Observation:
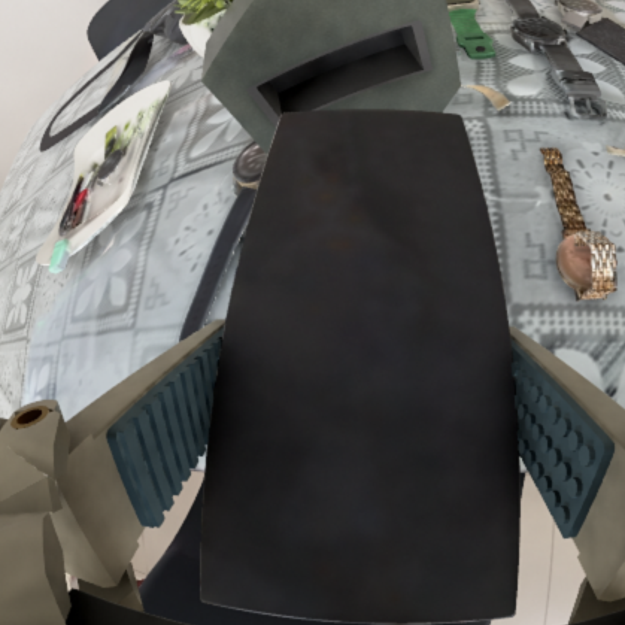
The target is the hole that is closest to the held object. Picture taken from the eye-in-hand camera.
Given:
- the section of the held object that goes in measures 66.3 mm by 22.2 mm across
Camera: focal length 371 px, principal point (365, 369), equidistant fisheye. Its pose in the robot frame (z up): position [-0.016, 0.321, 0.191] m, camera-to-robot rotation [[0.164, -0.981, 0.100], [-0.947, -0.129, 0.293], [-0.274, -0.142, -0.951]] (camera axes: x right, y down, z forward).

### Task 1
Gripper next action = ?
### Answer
Swing the held object's tail end 13° right and 11° away from the camera, pivoting on its leading end. Turn it 17° counterclockwise, as seen from its tail end. Shift the held object 1.8 mm left and 4.7 mm toward the camera. Then slide it straight in.

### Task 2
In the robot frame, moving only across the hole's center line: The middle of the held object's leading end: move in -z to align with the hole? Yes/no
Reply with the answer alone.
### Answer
No

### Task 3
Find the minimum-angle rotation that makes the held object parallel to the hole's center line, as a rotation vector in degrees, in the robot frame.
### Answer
[4, -10, 13]

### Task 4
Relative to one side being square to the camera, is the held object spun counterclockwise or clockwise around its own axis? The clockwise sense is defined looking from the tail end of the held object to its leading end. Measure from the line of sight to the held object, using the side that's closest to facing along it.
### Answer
Counterclockwise

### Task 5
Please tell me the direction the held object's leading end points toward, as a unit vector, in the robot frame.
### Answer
[0.97, 0.18, -0.18]

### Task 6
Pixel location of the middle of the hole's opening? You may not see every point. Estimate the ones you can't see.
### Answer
(342, 73)

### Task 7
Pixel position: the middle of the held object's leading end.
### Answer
(371, 131)

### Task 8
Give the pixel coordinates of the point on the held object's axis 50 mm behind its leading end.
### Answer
(366, 225)

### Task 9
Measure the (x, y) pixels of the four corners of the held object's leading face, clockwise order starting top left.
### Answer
(281, 112), (461, 113), (452, 157), (290, 155)

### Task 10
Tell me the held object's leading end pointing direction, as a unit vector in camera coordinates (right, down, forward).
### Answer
[0.04, -0.95, 0.32]

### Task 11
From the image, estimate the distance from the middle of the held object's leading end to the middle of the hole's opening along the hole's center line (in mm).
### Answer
40.0 mm

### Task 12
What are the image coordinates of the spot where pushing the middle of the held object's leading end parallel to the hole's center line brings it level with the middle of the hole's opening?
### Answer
(349, 79)
